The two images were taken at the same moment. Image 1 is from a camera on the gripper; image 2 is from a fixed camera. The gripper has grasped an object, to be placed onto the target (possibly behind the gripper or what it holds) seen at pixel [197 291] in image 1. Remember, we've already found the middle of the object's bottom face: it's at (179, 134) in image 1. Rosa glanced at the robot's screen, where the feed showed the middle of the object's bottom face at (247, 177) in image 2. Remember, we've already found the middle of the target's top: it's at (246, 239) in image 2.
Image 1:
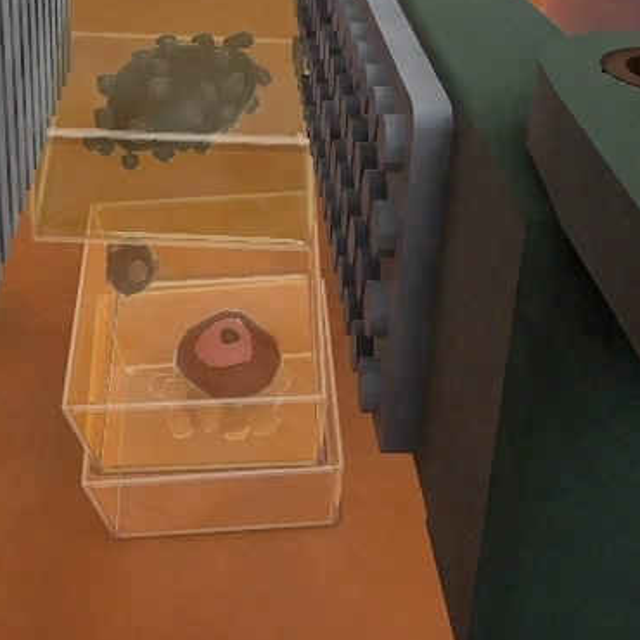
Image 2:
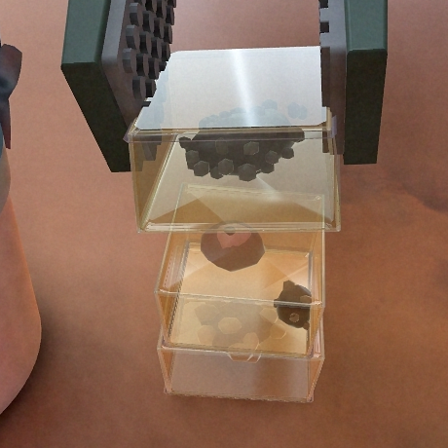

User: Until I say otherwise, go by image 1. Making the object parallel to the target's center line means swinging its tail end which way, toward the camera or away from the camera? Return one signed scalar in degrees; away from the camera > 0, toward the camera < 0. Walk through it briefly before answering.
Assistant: Bottom at (179, 134)
10 mm back along its center line: (179, 71)
If it were straight, that would be at (167, 65)
The difference has a component of 6.5 px toward the camera
At about 5.93 px/mm, that's 6.5 / 5.93 = 1.1 mm
Its tail end leans asin(1.1 / 10) = 6° that way, so its bottom points away from the camera
=> 6
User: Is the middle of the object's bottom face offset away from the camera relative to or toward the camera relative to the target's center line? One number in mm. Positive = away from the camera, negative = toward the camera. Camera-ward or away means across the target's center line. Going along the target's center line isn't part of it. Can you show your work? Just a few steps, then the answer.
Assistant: Image 1: bottom at (179, 134), target at (197, 291)
Image 2: bottom at (247, 177), target at (246, 239)
Let g be the gap along the axis, d the offset away from image 1's camera, and s the offset to the right in image 1
s ≈ 1.2 mm
In image 1 it looks 17.4 mm out along the axis: 0.64 g + 0.76 d - 0.01 s = 17.4
In image 2 it looks 9.9 mm out along the axis: 0.75 g - 0.66 d - 0.08 s = 9.9
Solving: g = 19.2 mm, d = 6.7 mm
=> 6.7
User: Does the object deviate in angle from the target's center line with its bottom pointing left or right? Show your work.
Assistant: Bottom at (179, 134)
10 mm back along its center line: (179, 71)
If it were straight, that would be at (167, 65)
The difference has a component of 10.5 px right
At about 9.45 px/mm, that's 10.5 / 9.45 = 1.1 mm
Its tail end leans asin(1.1 / 10) = 6° that way, so its bottom points left
=> left
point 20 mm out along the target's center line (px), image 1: (175, 171)
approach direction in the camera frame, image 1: [0.11, 0.73, 0.67]
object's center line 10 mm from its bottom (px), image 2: (242, 120)
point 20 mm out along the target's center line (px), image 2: (251, 149)
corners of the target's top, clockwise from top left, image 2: (180, 181), (326, 193), (326, 308), (151, 293)
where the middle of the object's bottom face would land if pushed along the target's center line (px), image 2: (243, 264)
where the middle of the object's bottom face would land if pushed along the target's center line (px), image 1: (199, 248)
